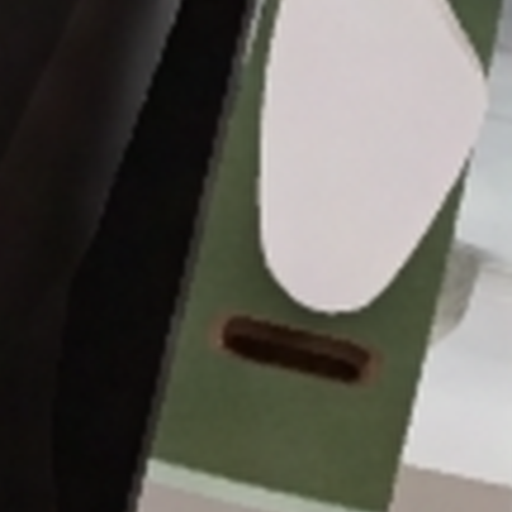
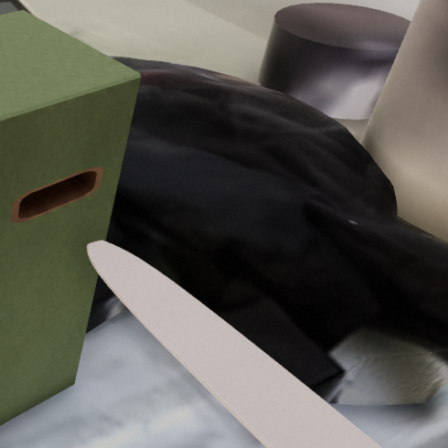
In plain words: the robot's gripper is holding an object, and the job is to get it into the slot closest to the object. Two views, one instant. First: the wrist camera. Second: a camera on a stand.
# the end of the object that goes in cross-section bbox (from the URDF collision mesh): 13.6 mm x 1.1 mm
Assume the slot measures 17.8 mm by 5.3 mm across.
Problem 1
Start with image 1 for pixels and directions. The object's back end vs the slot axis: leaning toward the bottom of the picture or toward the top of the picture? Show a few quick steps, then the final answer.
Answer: Leading end at [310, 302]
50 mm back along its center line: [358, 136]
If it were straight, that would be at [353, 194]
The difference has a component of 59.0 px toward the top of the picture
At about 10.41 px/mm, that's 59.0 / 10.41 = 5.7 mm
Its back end leans asin(5.7 / 50) = 7° that way, so its leading end points toward the bottom of the picture
=> Up

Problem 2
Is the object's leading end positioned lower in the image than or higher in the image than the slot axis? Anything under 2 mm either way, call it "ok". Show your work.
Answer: Leading end at [310, 302], slot at [295, 349]
Gap along the axis ≈ 10.1 mm
Pushed straight in, it lands at [303, 317]
Its miss has a component of 32.2 px toward the top of the picture
Scale that way ≈ 7.71 px/mm
Offset = 32.2 / 7.71 = 4.2 mm
=> Higher

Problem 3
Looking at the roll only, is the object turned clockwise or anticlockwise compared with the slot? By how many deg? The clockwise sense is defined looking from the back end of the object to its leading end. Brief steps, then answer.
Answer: Across its leading end, its midline runs from [284, 290] to [335, 313]
Matched to the slot, that would run from [282, 295] to [337, 308]
So it's rolled about 12° clockwise
=> Clockwise, 12°

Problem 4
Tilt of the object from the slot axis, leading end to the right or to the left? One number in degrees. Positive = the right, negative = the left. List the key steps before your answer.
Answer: Leading end at [310, 302]
50 mm back along its center line: [358, 136]
If it were straight, that would be at [353, 194]
The difference has a component of 5.4 px to the right
At about 11.33 px/mm, that's 5.4 / 11.33 = 0.5 mm
Its back end leans asin(0.5 / 50) = 1° that way, so its leading end points to the left
=> -1
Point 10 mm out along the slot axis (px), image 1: [301, 335]
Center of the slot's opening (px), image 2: [58, 194]
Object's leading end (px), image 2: [94, 243]
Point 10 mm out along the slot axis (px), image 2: [98, 223]
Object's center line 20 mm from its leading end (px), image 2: [179, 319]
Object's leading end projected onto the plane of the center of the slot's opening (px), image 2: [55, 214]
